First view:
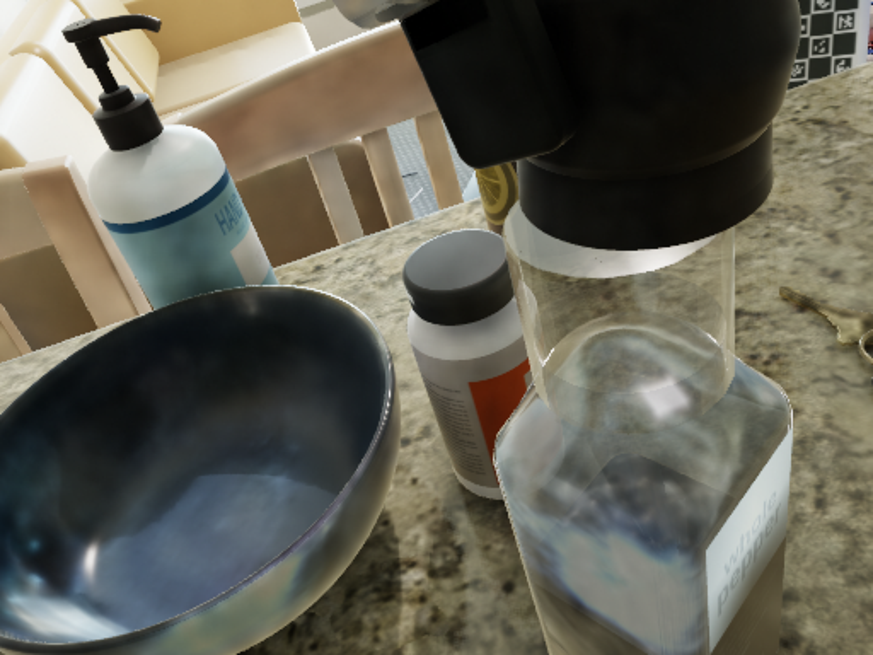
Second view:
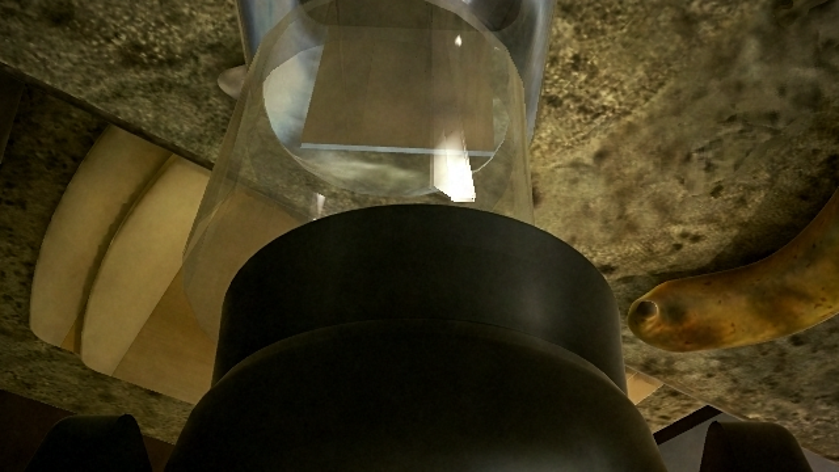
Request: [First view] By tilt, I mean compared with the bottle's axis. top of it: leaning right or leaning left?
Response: right
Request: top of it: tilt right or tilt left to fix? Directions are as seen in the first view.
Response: left
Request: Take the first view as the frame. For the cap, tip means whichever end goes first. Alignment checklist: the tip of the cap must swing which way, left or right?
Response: right
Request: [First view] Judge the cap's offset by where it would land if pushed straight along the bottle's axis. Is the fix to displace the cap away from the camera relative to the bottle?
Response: No
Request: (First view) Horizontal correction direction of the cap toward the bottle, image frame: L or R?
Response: L
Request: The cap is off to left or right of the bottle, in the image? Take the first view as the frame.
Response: Right
